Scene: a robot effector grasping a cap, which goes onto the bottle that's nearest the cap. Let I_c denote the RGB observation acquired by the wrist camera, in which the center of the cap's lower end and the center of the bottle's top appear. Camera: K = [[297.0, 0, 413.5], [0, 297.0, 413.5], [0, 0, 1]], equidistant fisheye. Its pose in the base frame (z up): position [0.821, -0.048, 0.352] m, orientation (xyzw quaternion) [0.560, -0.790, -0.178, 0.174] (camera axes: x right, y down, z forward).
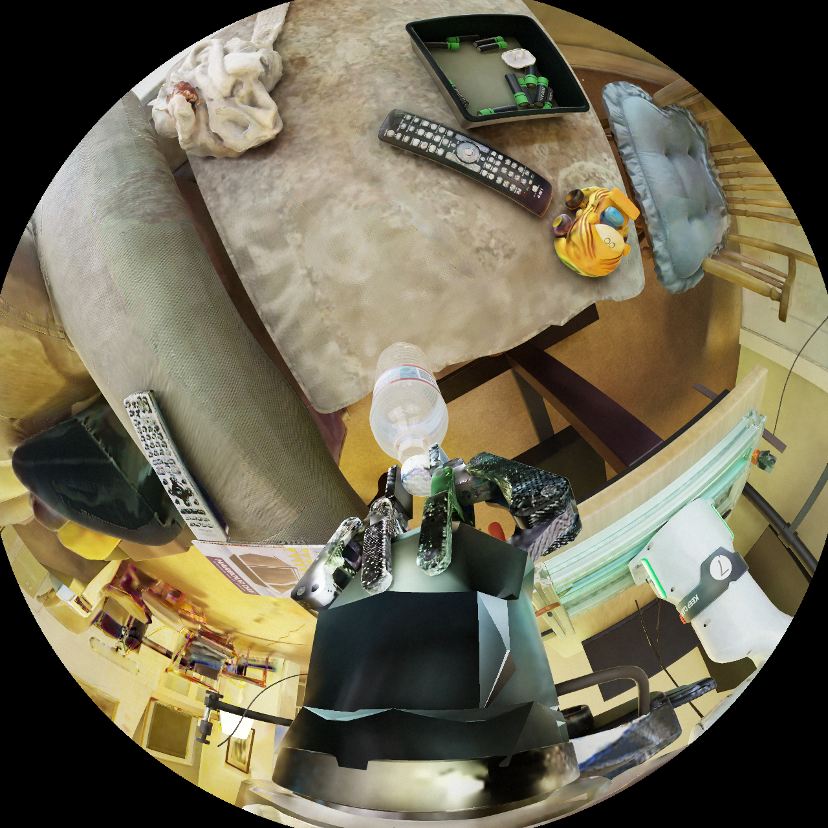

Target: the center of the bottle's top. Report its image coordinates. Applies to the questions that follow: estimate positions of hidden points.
[413, 457]
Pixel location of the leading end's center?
[421, 471]
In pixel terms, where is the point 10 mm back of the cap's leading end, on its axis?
[422, 480]
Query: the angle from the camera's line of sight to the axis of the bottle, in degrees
37
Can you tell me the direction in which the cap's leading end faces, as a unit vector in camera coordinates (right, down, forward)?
[-0.02, -0.39, 0.92]
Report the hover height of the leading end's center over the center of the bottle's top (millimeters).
11.8
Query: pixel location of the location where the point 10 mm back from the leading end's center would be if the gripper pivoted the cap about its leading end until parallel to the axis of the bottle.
[423, 481]
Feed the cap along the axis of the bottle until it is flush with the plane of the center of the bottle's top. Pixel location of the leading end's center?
[419, 460]
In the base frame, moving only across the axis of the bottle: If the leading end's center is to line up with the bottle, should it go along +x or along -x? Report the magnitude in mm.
4.4 mm +x
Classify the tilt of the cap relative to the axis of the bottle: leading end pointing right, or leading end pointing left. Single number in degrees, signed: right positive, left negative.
2
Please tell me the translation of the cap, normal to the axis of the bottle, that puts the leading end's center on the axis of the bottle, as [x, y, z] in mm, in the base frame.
[4.4, 2.8, 0.0]
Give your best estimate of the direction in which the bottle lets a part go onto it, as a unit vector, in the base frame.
[0.00, 0.00, -1.00]
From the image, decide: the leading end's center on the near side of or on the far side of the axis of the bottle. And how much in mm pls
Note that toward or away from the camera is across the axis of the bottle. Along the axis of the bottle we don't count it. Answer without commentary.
3.8 mm to the far side
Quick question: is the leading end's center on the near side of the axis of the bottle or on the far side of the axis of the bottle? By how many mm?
3.8 mm to the far side
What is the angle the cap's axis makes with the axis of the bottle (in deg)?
6
